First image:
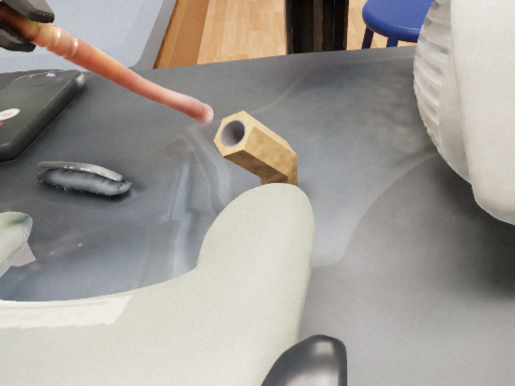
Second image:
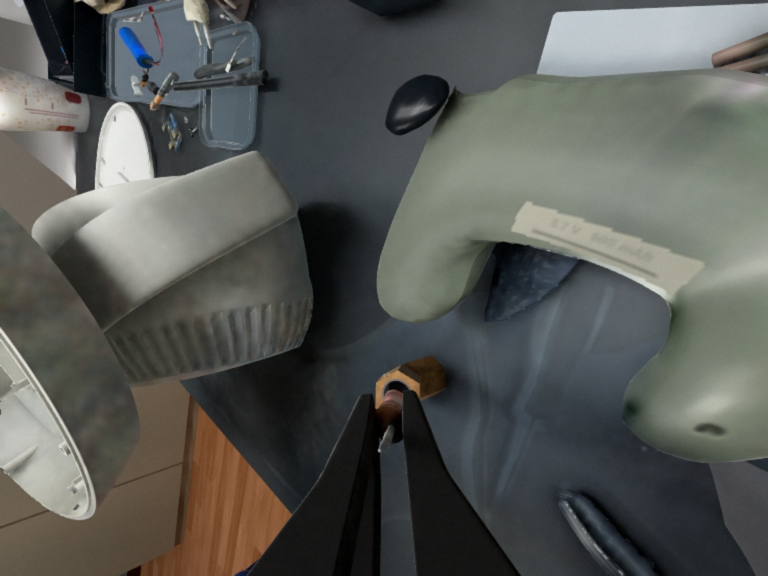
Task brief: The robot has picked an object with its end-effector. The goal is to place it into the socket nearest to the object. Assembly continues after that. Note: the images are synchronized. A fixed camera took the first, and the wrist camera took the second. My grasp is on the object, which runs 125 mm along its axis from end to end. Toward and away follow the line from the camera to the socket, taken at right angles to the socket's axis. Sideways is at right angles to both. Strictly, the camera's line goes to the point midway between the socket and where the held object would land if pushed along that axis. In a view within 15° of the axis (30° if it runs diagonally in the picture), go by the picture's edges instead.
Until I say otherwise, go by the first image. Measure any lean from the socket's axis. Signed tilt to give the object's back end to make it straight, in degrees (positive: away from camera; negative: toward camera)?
+4°
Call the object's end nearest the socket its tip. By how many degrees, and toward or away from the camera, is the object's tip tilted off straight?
4 degrees, away from the camera.
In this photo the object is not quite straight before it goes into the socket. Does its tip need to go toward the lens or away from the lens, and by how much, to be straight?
Toward the lens, 4°
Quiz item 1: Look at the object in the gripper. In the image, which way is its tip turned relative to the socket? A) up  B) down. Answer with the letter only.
A
